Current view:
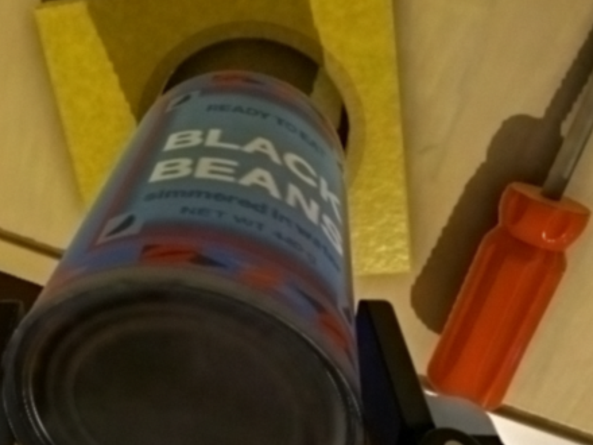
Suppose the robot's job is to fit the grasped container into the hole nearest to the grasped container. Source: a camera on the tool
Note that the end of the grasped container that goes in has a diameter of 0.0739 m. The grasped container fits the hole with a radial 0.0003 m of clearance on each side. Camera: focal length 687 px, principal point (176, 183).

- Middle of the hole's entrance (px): (247, 136)
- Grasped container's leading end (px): (235, 172)
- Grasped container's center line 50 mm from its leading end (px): (216, 253)
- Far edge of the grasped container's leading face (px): (208, 255)
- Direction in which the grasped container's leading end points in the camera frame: [0.19, -0.47, 0.86]
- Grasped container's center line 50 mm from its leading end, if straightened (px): (214, 238)
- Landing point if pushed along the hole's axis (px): (244, 146)
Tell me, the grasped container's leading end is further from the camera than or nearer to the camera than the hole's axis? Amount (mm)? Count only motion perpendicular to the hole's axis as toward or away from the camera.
Further, 4.3 mm
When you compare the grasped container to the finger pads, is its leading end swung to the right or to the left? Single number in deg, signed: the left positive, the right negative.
-11.2
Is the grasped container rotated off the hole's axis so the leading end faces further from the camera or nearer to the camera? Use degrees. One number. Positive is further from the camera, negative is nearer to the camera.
-5.3
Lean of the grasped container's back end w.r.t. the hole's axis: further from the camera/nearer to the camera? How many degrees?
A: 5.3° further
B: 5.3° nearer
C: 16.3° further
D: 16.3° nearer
A
